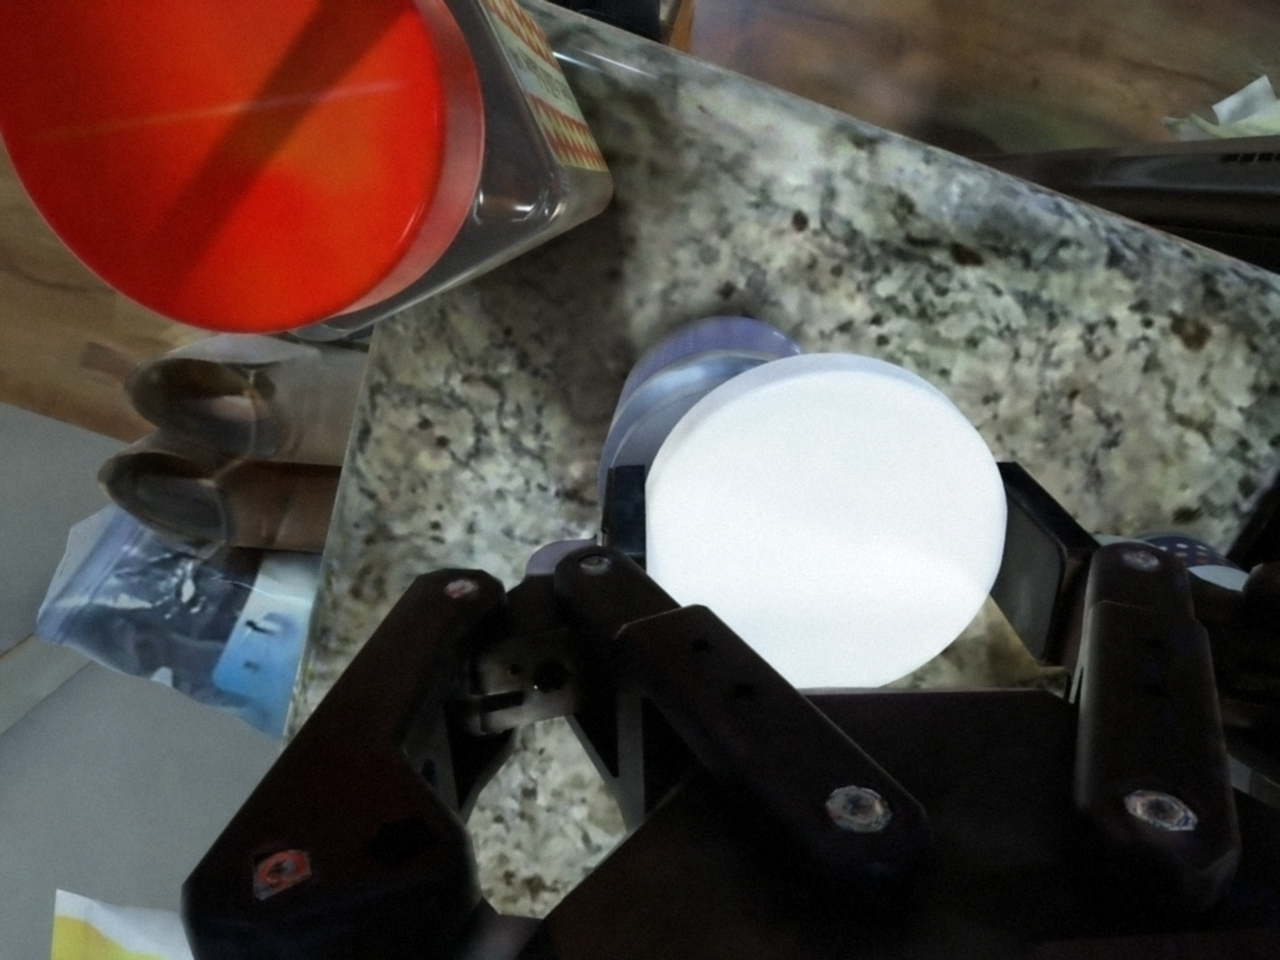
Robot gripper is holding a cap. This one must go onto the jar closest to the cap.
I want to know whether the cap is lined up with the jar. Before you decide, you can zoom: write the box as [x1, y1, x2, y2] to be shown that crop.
[340, 190, 1070, 920]
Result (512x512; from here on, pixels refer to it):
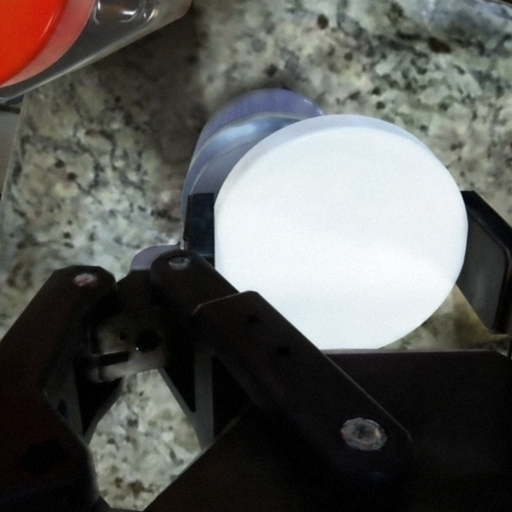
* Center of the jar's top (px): (275, 227)
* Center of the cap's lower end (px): (331, 233)
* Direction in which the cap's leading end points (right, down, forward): [0.02, -0.38, 0.93]
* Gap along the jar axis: 25.6 mm
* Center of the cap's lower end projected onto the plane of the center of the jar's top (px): (319, 201)
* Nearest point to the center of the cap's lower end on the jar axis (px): (280, 262)

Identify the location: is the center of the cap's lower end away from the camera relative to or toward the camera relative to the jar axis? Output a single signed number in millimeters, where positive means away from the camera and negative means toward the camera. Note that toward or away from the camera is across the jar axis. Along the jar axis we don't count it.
-5.1

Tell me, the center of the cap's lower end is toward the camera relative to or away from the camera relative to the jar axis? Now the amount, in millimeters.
Toward, 5.1 mm

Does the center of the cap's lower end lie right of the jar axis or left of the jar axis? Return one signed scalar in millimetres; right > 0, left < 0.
15.3

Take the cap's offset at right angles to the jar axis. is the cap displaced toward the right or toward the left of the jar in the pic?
toward the right

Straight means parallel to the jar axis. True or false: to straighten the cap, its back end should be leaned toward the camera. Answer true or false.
true

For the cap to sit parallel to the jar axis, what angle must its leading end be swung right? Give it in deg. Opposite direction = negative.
1

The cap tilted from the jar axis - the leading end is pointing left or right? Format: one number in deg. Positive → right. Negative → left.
-1
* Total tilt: 3 deg
